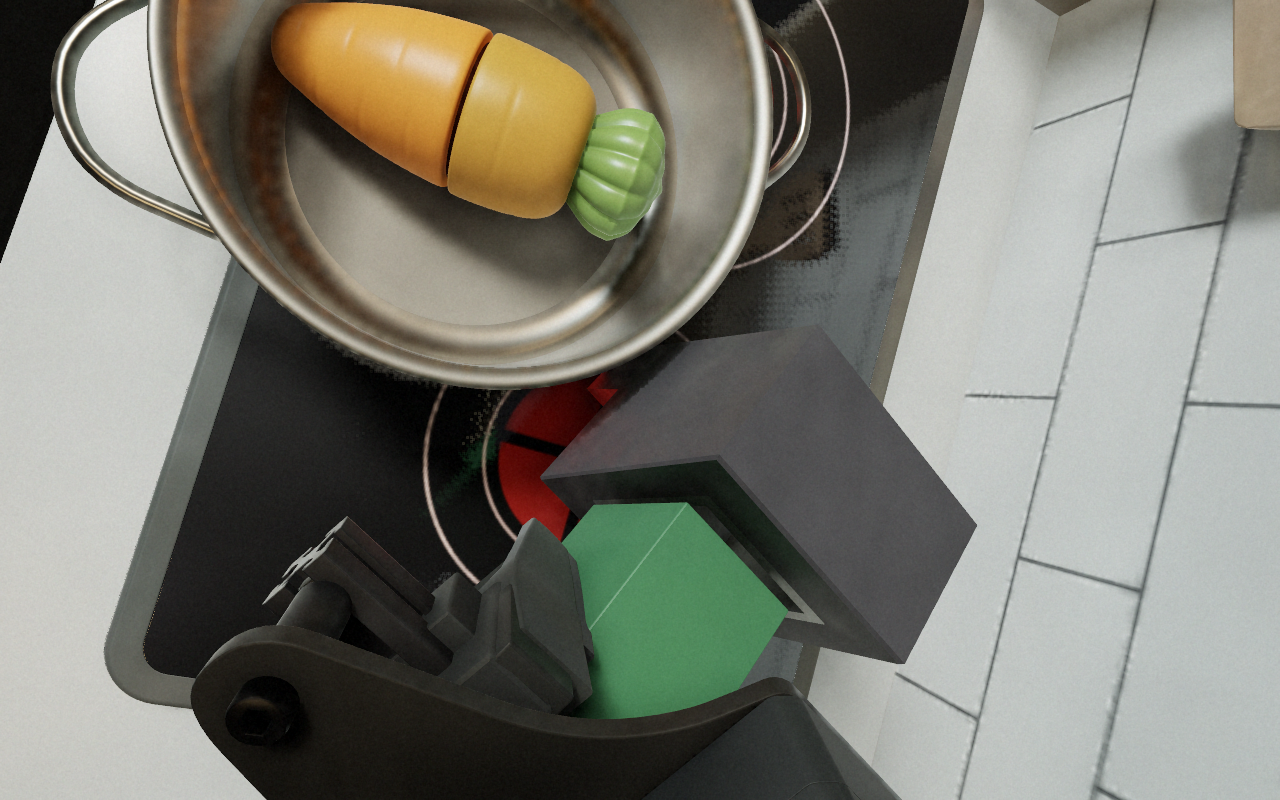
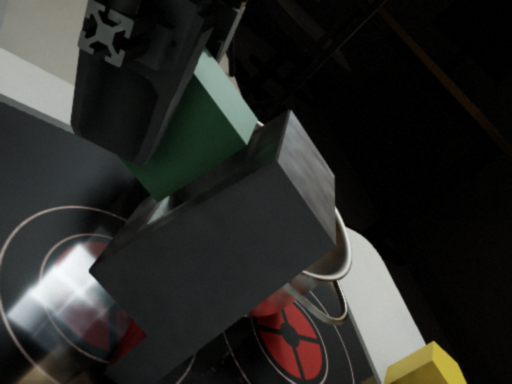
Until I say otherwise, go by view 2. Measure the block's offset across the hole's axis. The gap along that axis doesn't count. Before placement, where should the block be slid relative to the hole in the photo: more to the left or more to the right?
It should be slid more to the left.
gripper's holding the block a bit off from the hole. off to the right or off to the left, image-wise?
to the right
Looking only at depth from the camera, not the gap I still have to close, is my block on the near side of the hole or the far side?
It's on the far side.
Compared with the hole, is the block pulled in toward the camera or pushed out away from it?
Pushed out
